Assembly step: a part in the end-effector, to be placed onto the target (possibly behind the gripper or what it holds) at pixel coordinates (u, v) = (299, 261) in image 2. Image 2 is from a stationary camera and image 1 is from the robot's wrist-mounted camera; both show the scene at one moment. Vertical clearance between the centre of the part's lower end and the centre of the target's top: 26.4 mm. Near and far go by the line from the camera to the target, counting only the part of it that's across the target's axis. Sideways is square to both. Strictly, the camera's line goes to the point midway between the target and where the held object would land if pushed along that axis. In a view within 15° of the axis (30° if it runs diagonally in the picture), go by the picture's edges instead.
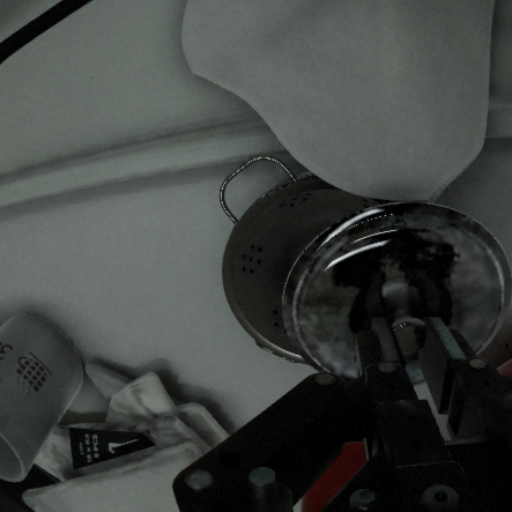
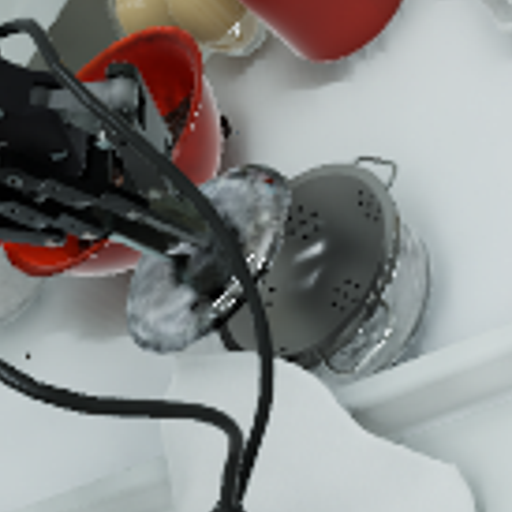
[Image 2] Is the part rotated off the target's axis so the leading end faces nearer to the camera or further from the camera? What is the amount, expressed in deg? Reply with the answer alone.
6° nearer
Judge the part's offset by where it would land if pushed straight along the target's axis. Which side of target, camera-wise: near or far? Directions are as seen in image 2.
Far.
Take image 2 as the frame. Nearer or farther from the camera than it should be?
farther
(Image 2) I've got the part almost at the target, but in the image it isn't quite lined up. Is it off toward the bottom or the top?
bottom
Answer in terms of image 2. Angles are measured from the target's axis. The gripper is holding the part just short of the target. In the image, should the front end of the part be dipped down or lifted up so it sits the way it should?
up
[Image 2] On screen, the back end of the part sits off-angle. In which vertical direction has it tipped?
Up
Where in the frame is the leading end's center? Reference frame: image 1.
[400, 310]
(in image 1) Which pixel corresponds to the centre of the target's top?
[327, 283]
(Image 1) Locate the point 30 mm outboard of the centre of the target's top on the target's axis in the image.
[325, 318]
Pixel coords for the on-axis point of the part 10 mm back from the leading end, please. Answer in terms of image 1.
[404, 325]
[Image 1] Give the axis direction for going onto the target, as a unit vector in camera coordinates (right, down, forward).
[0.03, -0.45, 0.89]
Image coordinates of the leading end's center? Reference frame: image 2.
[205, 257]
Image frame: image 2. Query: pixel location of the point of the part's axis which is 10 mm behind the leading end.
[189, 244]
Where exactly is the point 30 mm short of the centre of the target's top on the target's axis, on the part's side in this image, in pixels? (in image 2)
[254, 228]
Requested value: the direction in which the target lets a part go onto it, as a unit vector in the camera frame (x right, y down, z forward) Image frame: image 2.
[0.56, 0.46, 0.69]
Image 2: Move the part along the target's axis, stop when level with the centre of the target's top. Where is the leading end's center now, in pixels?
[245, 284]
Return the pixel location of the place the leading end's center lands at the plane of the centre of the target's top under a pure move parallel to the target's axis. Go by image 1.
[393, 280]
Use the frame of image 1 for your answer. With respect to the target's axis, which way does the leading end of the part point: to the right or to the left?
left
